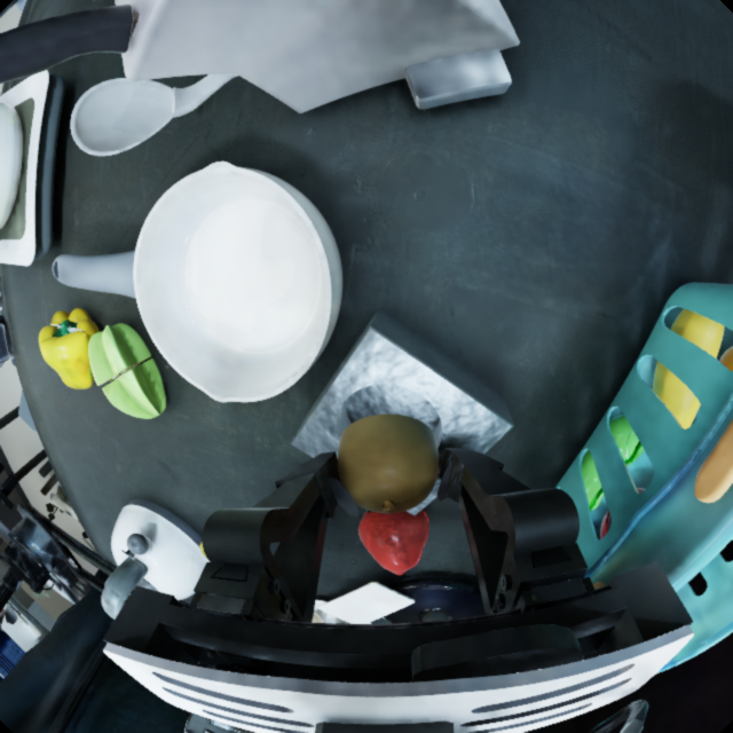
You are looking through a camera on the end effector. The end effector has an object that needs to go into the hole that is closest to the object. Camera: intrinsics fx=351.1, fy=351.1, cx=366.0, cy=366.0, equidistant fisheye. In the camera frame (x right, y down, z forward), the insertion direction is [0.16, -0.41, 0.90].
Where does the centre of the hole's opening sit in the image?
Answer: (388, 431)

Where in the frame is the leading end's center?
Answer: (387, 445)

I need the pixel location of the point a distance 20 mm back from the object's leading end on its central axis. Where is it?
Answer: (388, 481)

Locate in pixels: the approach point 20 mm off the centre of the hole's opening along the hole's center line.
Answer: (383, 457)

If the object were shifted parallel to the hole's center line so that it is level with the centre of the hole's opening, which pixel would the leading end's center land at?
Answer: (388, 436)

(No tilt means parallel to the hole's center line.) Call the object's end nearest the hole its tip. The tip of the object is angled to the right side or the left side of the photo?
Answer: It is angled to the left side.

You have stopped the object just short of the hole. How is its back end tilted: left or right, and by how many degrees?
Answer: Right, 11°

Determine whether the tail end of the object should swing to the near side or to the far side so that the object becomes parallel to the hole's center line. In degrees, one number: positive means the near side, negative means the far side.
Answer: +15

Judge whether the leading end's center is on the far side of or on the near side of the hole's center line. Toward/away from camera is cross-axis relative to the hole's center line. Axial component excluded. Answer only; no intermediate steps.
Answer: Far side

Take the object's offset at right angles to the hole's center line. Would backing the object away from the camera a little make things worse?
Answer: Yes

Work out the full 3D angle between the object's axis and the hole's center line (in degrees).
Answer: 18

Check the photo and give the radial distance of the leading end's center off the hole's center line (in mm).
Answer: 3
